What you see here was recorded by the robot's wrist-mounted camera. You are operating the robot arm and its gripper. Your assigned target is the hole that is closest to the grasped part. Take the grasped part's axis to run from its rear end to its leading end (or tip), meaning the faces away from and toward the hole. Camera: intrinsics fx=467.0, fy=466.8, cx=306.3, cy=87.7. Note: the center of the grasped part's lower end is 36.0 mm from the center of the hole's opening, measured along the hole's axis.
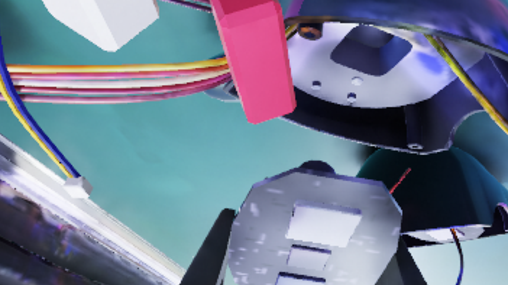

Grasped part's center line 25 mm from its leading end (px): (310, 250)
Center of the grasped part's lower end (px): (315, 170)
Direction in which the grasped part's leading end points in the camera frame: [0.07, -0.69, 0.72]
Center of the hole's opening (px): (370, 52)
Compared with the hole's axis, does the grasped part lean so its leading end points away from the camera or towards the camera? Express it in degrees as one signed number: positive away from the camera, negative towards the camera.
12
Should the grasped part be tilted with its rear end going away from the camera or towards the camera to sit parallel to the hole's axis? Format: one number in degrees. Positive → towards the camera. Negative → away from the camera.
-12
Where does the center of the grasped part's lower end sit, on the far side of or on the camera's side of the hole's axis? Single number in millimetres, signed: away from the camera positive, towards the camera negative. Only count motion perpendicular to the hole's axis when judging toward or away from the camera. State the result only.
11.3
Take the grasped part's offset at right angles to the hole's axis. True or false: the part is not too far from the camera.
False
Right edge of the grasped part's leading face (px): (336, 171)
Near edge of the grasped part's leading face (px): (315, 157)
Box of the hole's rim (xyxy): [325, 20, 418, 79]
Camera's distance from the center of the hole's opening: 14.8 cm
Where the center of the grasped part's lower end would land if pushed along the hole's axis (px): (323, 71)
